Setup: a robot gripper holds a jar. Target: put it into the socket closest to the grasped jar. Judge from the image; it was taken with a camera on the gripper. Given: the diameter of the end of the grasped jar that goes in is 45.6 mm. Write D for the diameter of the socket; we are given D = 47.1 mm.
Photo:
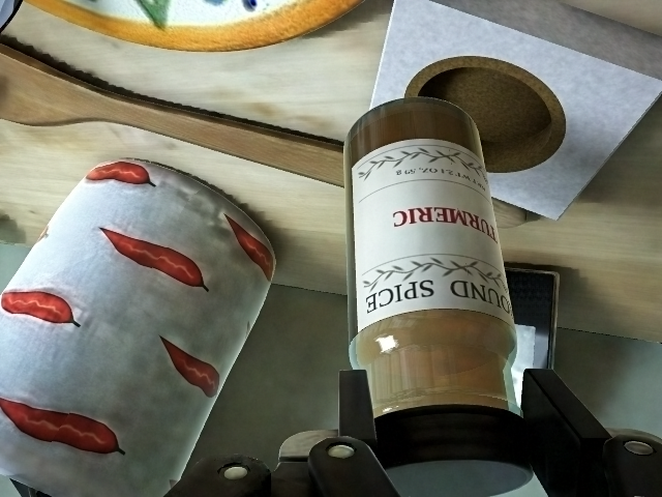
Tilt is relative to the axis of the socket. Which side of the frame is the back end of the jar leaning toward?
Right

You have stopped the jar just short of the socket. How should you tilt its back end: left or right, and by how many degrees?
Left, 21°

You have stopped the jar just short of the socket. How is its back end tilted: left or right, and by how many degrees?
Right, 21°

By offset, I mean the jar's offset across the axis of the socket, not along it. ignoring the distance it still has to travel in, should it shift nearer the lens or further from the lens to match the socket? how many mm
nearer the lens, 2.9 mm

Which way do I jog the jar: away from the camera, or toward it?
toward

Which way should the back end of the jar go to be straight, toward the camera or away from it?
Away from the camera, by 7°.

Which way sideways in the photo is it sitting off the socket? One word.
left

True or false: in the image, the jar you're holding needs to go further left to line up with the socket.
False

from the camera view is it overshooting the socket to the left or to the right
to the left
